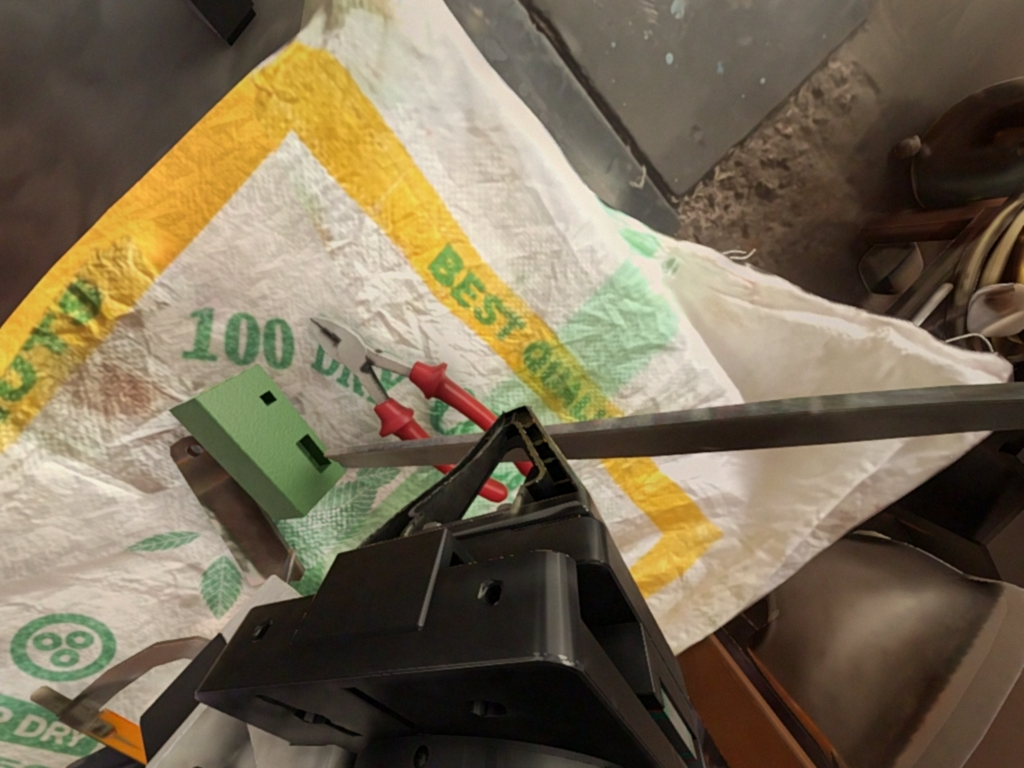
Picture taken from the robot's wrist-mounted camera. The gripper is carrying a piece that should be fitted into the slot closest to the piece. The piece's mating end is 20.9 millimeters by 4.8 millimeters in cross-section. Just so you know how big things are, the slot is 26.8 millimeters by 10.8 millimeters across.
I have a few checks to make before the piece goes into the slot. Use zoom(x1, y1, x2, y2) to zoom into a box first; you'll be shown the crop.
zoom(270, 380, 450, 560)
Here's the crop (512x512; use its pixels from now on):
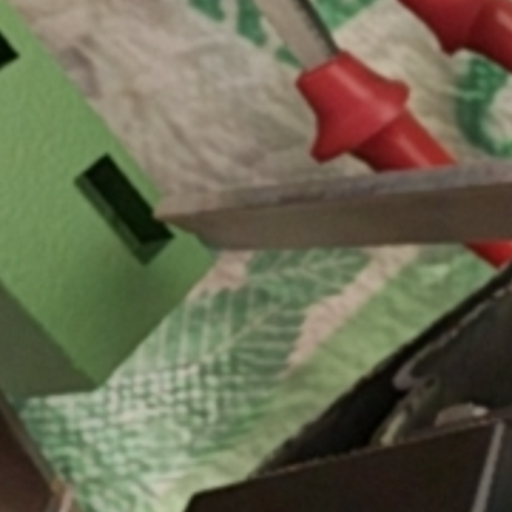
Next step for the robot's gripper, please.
Tilt the piece's tail end 4° toward the top of the picture and 6° further from the camera, pivoting on its leading end. Turn it 25° clockwise, as seen from its tail end. Move the piece 0.007 m toward the top of the picture. Then slide it straight in.
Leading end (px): [197, 225]
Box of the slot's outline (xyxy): [71, 151, 176, 268]
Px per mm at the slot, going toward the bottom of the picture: 4.3
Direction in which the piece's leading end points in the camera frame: [-0.83, 0.16, 0.54]
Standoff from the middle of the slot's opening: 0.025 m
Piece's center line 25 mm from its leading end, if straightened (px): [273, 209]
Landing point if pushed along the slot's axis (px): [129, 240]
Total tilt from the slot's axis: 7°
